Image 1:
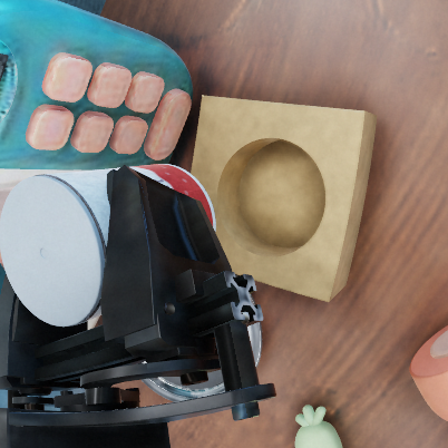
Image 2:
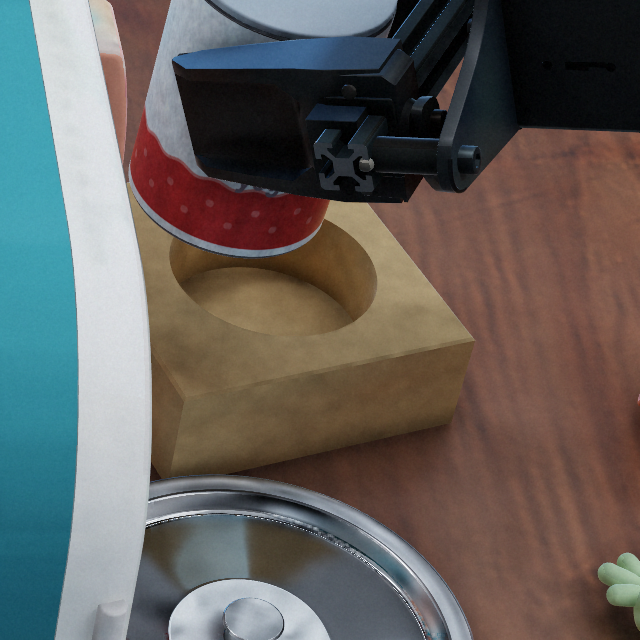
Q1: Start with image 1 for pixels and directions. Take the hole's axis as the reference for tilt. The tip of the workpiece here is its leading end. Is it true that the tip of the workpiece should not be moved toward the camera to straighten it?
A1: No
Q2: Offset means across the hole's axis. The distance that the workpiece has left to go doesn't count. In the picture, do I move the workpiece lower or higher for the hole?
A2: Move it higher in the picture.
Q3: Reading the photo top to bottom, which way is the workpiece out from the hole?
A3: Toward the bottom
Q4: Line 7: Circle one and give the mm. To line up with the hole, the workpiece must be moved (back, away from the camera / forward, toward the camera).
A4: Forward, toward the camera, 27.0 mm
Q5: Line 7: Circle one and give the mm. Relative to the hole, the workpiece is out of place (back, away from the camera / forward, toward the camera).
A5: Back, away from the camera, 27.0 mm
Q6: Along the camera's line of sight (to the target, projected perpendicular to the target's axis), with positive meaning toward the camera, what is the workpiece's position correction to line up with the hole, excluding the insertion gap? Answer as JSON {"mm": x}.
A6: {"mm": 27.0}
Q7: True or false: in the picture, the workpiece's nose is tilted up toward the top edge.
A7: True
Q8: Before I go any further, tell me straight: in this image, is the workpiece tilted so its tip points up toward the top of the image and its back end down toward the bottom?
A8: Yes
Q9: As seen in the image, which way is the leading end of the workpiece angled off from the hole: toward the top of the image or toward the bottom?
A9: top
